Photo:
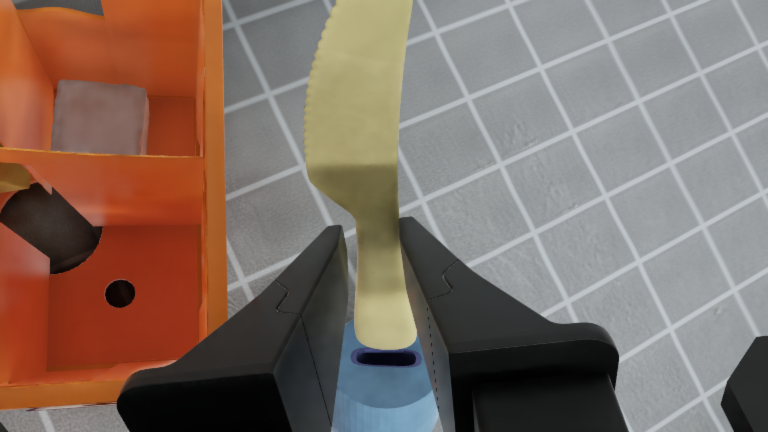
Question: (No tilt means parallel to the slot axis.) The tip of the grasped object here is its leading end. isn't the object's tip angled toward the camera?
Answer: no
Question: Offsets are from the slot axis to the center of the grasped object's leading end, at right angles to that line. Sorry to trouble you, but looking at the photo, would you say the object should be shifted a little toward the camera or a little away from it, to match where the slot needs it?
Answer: away
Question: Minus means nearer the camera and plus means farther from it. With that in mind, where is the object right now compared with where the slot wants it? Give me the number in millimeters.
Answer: -4.7 mm
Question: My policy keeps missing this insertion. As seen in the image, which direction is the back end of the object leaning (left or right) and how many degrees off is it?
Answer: Left, 3 degrees
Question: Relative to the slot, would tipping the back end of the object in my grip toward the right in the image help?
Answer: Yes
